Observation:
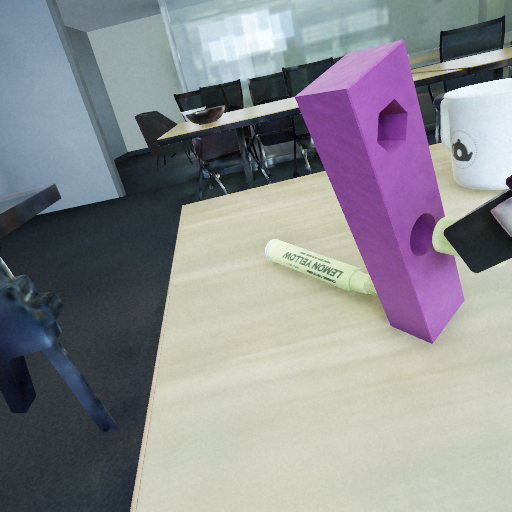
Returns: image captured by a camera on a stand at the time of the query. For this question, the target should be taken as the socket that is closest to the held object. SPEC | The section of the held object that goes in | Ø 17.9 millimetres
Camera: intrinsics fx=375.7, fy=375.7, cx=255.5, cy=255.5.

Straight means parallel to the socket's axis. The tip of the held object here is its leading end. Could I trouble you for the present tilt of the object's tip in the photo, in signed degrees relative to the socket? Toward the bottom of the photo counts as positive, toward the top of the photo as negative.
+2°
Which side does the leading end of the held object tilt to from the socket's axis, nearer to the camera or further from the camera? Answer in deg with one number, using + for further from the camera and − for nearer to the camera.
2
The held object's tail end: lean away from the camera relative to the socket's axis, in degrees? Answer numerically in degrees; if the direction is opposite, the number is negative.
-2
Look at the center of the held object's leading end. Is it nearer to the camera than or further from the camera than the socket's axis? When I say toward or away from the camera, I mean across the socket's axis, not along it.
further
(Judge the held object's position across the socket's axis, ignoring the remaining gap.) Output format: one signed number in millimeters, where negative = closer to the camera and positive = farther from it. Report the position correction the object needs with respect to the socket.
-13.5
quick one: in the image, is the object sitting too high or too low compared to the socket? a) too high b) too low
a
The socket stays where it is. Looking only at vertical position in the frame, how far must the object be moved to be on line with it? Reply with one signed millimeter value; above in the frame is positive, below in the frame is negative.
-1.6 mm
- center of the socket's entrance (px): (423, 234)
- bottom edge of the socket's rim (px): (417, 256)
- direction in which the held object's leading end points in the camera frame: [-0.55, -0.19, 0.81]
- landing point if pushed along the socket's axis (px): (439, 234)
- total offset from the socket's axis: 13.6 mm
